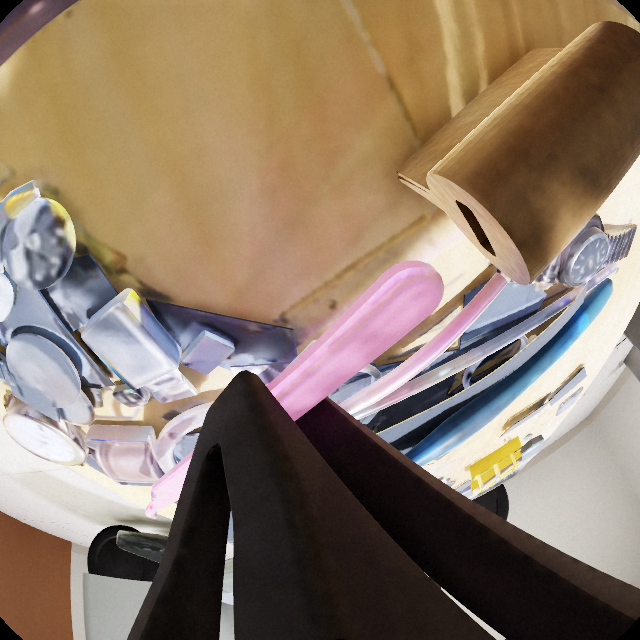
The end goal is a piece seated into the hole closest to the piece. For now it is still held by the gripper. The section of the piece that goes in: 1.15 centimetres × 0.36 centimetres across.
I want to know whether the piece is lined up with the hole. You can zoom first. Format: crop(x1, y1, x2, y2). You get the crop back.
crop(160, 120, 530, 490)
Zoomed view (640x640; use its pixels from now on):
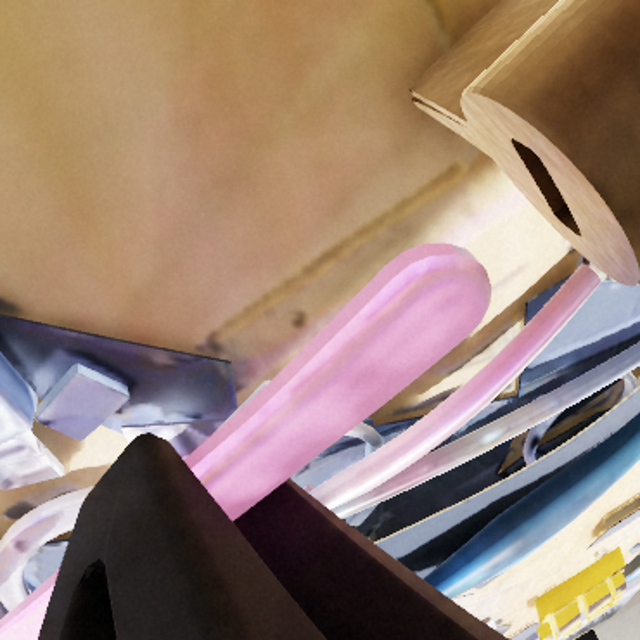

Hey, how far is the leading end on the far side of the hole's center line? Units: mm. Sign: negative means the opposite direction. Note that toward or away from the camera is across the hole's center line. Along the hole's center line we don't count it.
-2.9

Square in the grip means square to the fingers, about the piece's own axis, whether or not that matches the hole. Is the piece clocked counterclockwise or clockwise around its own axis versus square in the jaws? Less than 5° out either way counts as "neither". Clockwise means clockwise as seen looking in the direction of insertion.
neither

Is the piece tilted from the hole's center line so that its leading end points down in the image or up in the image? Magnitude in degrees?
Down, 1°

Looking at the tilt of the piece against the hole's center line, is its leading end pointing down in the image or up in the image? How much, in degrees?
Down, 1°

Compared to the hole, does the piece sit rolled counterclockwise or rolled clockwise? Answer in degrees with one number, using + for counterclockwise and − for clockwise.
2

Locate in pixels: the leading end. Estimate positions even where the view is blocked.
(480,261)

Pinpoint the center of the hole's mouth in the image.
(549,190)

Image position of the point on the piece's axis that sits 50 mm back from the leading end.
(140,548)

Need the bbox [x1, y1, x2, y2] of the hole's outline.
[511, 138, 582, 236]

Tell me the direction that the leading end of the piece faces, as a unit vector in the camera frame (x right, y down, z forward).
[0.68, -0.64, -0.36]

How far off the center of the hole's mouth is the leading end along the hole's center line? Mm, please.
9.4 mm

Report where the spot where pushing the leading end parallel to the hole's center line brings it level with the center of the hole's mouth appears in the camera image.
(557,188)

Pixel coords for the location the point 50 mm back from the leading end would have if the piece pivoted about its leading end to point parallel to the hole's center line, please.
(141,554)

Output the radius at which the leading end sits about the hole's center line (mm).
2.9 mm
